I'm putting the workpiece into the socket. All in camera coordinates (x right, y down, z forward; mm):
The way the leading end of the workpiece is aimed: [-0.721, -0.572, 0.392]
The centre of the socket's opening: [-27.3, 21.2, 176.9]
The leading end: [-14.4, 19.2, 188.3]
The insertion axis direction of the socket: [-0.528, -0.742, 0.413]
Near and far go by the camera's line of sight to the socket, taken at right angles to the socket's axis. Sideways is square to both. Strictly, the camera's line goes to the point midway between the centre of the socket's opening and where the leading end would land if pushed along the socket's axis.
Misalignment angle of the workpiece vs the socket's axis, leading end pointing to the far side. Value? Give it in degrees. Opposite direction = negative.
2

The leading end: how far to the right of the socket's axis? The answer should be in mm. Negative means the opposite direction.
14

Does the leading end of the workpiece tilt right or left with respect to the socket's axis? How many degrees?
Left, 15 degrees

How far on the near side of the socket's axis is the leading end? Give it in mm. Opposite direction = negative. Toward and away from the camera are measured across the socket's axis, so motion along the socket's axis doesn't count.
-11
